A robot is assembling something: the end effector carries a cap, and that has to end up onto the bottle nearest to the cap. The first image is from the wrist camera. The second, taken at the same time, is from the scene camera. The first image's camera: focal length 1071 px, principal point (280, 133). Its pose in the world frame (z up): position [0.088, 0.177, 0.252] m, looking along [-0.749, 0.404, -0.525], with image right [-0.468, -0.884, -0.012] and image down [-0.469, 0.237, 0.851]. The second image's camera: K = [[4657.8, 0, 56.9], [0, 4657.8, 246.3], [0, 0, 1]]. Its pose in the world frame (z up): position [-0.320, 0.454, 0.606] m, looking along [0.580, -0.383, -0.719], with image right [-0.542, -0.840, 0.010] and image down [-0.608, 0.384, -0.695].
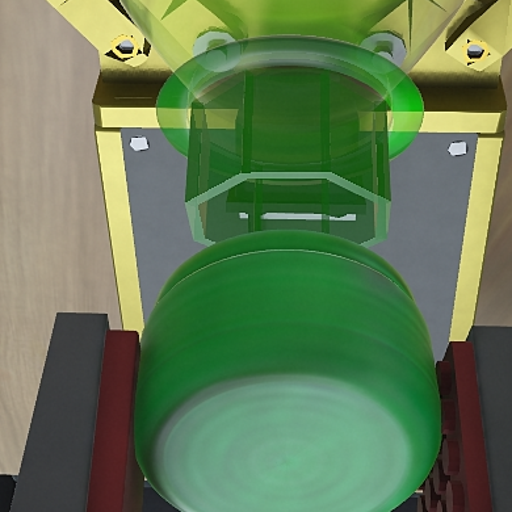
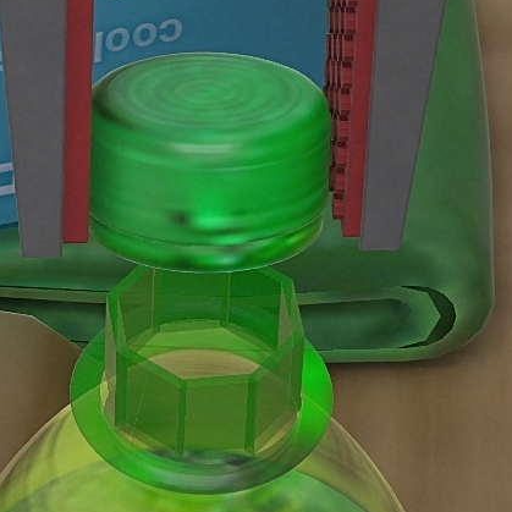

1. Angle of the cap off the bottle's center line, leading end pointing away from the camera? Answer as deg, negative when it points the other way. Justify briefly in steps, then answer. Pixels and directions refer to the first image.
If it were straight, the cap would be seen about 68° from end-on
It's seen about 47° from end-on
Its back end leans 68 - 47 = 21° closer to the camera, so its leading end points farther from the camera
Final answer: 21
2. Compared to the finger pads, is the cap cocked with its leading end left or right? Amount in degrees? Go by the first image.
0°
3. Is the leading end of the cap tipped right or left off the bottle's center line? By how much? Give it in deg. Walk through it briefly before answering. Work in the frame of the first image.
Leading end at (285, 325)
10 mm back along its center line: (286, 401)
If it were straight, that would be at (284, 419)
The difference has a component of 1.8 px right
At about 10.03 px/mm, that's 1.8 / 10.03 = 0.2 mm
Its back end leans asin(0.2 / 10) = 1° that way, so its leading end points left
Final answer: 1° left
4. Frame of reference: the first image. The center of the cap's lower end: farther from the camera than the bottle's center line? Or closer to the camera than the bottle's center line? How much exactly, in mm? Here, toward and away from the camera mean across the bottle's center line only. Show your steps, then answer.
The first image: leading end at (285, 325), bottle at (288, 221)
The second image: leading end at (204, 224), bottle at (205, 315)
Let g be the gap along the axis, d the offset away from the first image's camera, and s the offset to the right in the first image
s ≈ -0.3 mm
In the first image it looks 11.0 mm out along the axis: 0.89 g + 0.45 d = 11.0
In the second image it looks 10.8 mm out along the axis: 0.69 g - 0.72 d + 0.1 s = 10.8
Solving: g = 13.4 mm, d = -2.2 mm
Final answer: 2.2 mm closer
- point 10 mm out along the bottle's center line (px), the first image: (288, 303)
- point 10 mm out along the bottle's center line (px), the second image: (208, 257)
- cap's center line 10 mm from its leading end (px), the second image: (205, 147)
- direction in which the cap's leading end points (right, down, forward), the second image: [0.00, 0.91, 0.42]
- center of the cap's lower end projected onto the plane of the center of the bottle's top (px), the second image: (200, 302)
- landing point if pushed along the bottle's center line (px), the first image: (286, 212)
